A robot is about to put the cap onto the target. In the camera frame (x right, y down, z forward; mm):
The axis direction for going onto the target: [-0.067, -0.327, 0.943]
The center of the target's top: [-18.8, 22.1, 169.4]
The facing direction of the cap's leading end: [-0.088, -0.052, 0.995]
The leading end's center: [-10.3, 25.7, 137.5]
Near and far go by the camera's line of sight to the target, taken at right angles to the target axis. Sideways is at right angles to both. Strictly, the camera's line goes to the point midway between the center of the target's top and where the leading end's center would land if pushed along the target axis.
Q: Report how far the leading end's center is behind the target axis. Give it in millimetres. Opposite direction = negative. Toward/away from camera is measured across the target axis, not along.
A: -7.5
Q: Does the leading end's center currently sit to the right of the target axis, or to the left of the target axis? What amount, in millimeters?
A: 5.8 mm right
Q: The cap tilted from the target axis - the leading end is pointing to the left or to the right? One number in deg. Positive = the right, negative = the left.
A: 0
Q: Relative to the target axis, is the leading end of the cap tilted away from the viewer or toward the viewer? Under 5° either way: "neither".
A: away
